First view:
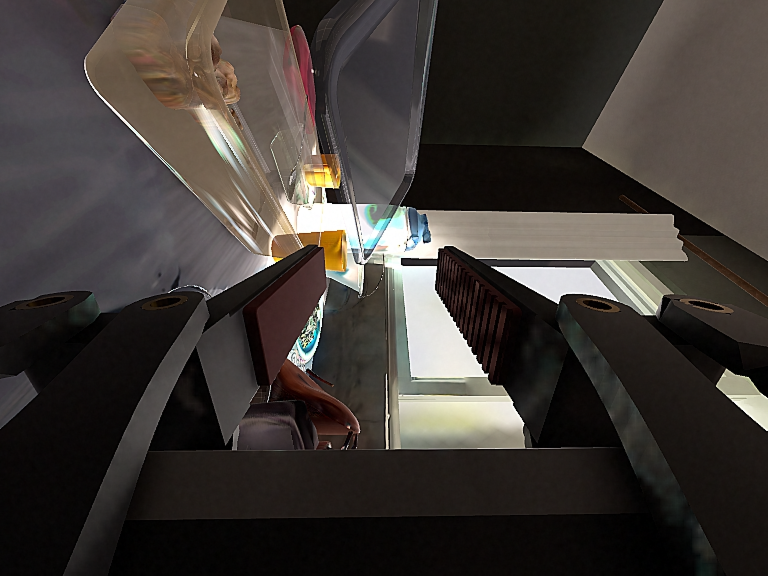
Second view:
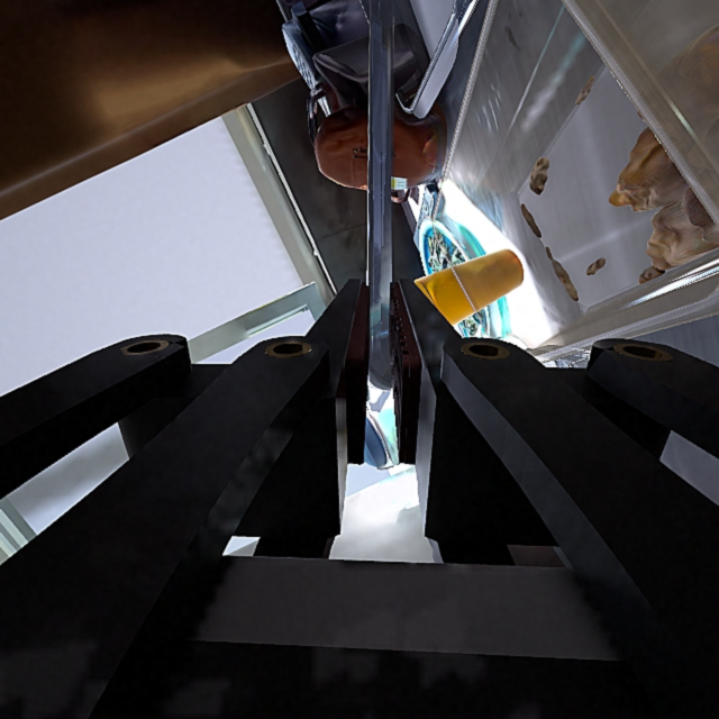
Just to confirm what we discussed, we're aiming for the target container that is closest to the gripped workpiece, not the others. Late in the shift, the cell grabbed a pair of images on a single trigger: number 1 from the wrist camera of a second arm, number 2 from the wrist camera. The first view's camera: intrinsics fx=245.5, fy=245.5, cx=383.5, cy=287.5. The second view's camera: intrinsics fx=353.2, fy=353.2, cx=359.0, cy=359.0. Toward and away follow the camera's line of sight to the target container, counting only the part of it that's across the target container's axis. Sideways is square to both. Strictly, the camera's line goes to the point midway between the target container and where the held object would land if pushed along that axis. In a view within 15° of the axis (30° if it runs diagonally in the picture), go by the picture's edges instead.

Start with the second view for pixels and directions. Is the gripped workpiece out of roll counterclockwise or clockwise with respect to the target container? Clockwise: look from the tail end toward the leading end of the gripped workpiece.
counterclockwise
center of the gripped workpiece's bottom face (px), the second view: (385, 276)
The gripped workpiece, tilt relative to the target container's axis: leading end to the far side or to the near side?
near side
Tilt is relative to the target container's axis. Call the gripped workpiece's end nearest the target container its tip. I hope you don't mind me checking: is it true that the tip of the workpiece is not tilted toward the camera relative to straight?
No
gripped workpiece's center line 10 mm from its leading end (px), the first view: (392, 152)
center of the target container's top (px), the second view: (509, 242)
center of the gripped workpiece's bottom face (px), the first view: (383, 149)
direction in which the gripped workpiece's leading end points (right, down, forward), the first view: [-0.90, -0.41, 0.15]
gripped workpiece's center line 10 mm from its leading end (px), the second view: (370, 276)
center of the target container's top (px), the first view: (297, 151)
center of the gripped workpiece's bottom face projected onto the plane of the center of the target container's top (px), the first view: (291, 147)
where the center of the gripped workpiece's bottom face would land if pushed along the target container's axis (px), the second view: (508, 218)
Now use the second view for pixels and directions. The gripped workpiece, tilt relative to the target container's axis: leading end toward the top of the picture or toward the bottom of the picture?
down
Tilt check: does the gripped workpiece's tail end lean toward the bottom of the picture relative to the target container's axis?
no
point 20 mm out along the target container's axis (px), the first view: (315, 151)
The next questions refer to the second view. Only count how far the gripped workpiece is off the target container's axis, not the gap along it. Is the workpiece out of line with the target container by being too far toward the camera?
Yes
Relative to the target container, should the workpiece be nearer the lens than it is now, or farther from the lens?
Farther
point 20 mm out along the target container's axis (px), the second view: (484, 254)
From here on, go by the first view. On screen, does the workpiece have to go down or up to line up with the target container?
Down
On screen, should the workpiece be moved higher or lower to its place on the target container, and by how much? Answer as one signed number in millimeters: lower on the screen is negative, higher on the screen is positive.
-3.3 mm
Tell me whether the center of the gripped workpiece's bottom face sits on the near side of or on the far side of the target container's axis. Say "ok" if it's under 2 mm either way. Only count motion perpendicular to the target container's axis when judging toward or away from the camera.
near side
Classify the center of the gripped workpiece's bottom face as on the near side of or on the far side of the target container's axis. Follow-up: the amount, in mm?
18.5 mm to the near side
